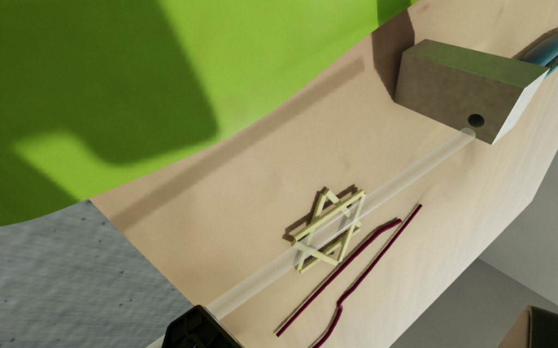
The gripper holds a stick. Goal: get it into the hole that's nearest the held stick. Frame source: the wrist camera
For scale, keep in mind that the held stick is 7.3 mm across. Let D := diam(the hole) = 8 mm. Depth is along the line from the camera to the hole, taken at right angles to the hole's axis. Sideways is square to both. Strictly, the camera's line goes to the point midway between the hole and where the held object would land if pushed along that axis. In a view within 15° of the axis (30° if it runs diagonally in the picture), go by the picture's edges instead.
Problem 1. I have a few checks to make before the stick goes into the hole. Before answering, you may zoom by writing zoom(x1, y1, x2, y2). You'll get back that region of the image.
zoom(400, 80, 500, 180)
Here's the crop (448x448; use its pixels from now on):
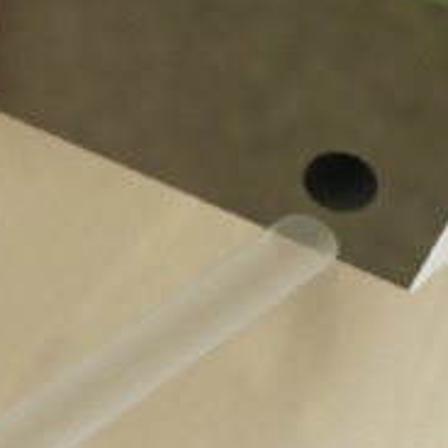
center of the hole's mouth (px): (339, 182)
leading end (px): (304, 242)
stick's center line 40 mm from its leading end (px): (56, 416)
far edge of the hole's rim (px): (315, 202)
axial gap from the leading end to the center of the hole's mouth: 10.9 mm
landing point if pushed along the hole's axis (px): (359, 198)
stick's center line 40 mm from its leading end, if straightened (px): (78, 423)

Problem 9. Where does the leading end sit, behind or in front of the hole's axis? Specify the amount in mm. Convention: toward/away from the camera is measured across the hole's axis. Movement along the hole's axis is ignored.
in front, 0.1 mm

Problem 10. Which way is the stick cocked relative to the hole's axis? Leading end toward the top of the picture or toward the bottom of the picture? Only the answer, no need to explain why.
down

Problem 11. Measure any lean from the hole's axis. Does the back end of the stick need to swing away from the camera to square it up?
No

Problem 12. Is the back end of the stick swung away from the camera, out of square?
Yes

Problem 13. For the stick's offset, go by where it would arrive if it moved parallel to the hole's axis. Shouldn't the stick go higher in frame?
Yes

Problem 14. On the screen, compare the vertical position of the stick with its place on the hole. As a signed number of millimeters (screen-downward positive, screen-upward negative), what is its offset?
+2.8 mm
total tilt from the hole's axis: 4 degrees
